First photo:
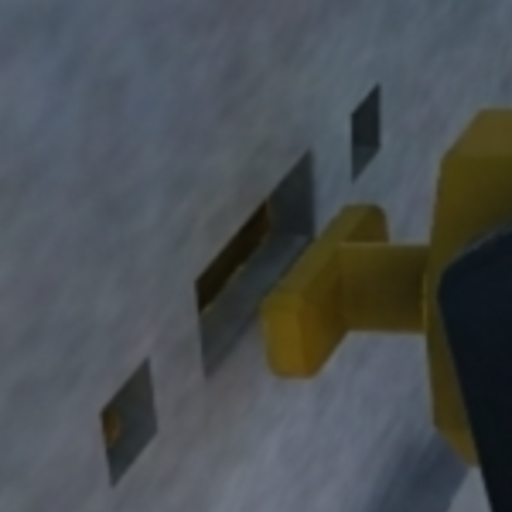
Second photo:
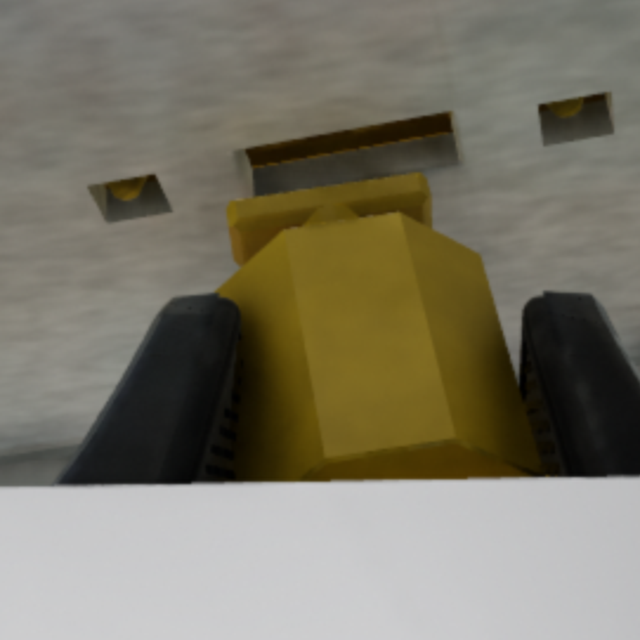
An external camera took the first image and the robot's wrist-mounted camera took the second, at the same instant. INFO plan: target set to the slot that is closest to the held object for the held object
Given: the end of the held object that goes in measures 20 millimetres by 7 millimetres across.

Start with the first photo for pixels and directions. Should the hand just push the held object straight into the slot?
No. Tilt the held object's back end 10° down in the image, pivoting on its leading end. Turn it 8° counterclockwise, as seen from its back end. Shift the held object 1.5 mm up in the image and 2.3 mm away from the camera. Then push it straight in.
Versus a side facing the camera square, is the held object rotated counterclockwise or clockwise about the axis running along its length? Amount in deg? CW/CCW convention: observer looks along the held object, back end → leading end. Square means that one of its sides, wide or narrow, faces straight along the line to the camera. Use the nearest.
25° counterclockwise
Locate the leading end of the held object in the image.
[303, 286]
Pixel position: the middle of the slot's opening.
[262, 260]
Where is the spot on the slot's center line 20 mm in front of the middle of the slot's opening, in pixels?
[498, 306]
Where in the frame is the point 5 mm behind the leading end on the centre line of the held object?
[363, 288]
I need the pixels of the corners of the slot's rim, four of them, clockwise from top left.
[312, 152], [315, 239], [208, 376], [200, 283]
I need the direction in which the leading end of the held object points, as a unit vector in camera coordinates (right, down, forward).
[-0.89, -0.06, 0.45]
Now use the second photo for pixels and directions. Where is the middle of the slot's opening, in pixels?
[349, 160]
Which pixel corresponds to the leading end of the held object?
[326, 203]
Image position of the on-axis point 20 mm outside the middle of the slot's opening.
[369, 331]
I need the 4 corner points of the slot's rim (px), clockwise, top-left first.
[235, 154], [449, 115], [459, 165], [254, 202]
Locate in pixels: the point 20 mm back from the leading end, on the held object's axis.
[359, 361]
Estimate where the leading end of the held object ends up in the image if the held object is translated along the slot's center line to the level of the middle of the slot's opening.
[322, 163]
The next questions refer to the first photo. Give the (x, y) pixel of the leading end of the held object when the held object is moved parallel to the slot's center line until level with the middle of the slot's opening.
[247, 275]
